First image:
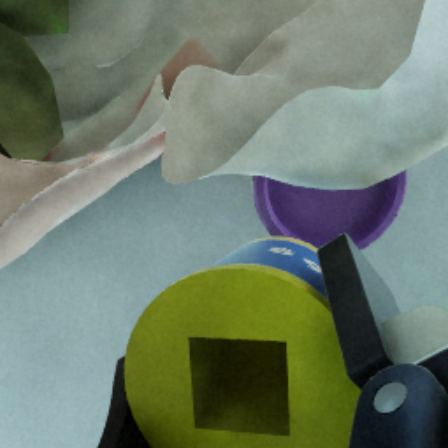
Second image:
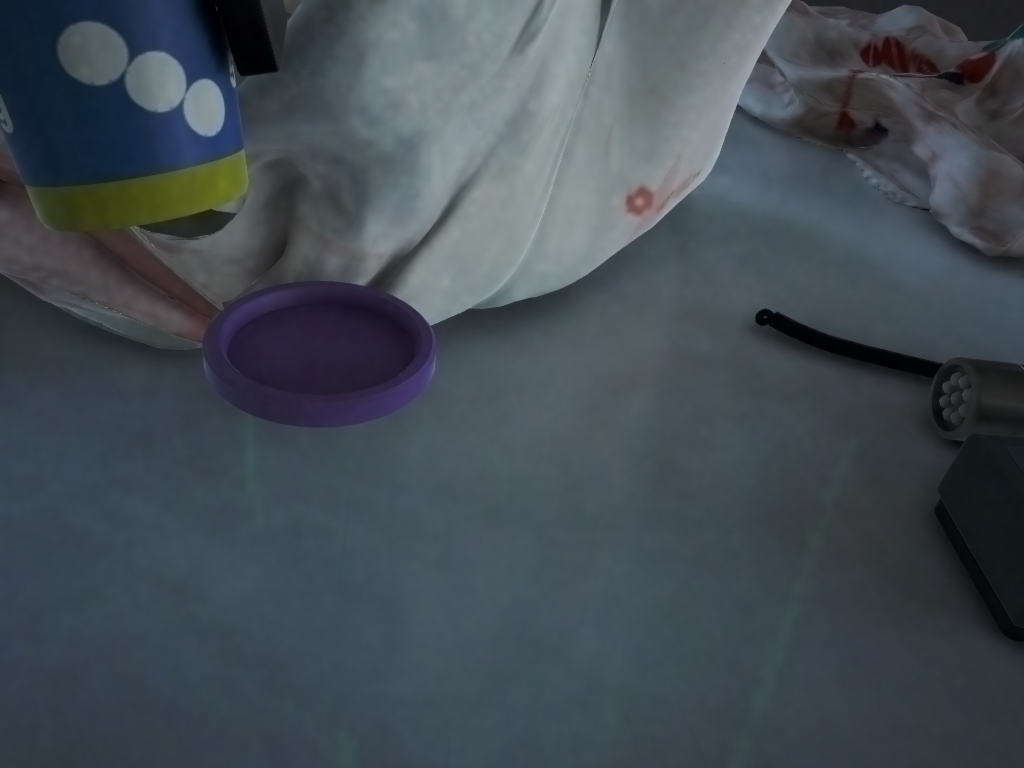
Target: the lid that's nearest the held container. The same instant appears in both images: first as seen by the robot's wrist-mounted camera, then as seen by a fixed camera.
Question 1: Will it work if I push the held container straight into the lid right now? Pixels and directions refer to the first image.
Not yet. Tilt the held container's rear end 17 degrees right and 3 degrees down in the image, pivoting on its leading end. Shift the held container 21.5 mm right and 25.2 mm up in the image. Then guide it straight in.
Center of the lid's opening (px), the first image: (331, 184)
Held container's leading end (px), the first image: (280, 302)
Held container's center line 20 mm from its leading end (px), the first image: (268, 334)
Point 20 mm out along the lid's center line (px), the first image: (349, 199)
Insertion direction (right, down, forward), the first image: [-0.09, -0.24, 0.97]
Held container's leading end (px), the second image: (149, 205)
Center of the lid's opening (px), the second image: (322, 335)
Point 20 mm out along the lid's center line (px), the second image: (323, 256)
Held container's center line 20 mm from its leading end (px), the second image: (119, 96)
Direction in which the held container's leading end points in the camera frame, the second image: [0.10, 0.90, 0.41]
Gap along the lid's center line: 32.5 mm
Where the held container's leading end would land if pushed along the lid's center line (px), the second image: (165, 345)
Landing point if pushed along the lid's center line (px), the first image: (264, 260)
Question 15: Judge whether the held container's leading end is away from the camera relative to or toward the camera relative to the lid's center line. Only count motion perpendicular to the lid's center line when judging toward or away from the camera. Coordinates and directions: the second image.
Toward
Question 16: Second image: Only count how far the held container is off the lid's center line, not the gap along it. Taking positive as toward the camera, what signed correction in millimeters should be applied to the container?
-1.8 mm
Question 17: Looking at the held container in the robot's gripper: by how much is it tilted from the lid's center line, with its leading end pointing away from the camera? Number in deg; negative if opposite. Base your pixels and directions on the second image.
-14
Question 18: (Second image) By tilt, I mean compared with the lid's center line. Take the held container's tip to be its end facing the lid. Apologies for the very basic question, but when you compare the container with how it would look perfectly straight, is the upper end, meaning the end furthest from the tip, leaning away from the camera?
Yes
